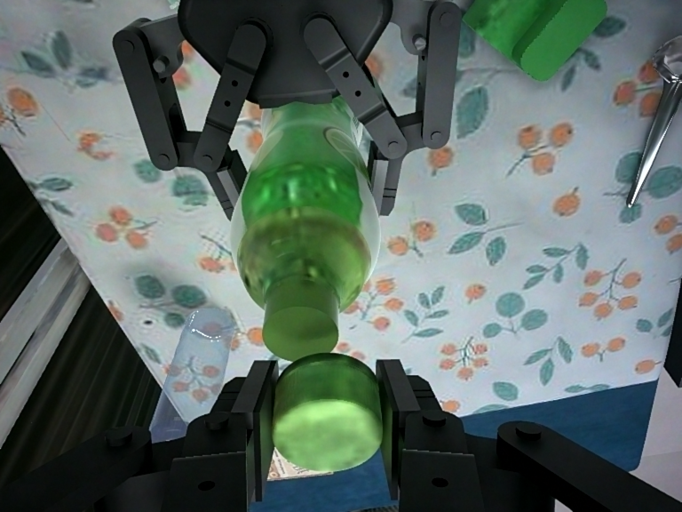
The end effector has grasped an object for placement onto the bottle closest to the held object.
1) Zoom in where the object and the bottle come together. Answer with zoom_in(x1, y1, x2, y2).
zoom_in(150, 270, 390, 510)
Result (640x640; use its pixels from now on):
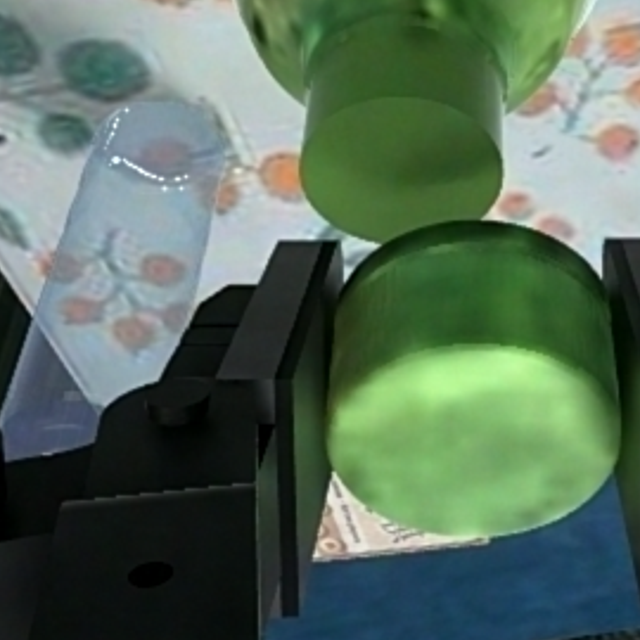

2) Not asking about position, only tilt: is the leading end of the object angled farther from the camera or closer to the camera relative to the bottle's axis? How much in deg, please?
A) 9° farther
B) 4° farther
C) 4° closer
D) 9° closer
B

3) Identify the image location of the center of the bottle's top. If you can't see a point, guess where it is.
[401, 175]

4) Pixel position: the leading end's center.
[473, 322]

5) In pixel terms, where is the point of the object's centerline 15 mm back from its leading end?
[474, 434]

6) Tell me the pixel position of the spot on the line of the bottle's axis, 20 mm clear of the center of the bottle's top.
[393, 301]

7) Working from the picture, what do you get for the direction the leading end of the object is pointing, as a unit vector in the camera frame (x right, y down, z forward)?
[-0.02, -0.52, 0.85]

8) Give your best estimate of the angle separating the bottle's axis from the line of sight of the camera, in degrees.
44°

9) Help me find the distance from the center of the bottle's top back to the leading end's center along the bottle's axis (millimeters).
22.8 mm

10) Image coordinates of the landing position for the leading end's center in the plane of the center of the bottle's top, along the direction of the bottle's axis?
[474, 175]
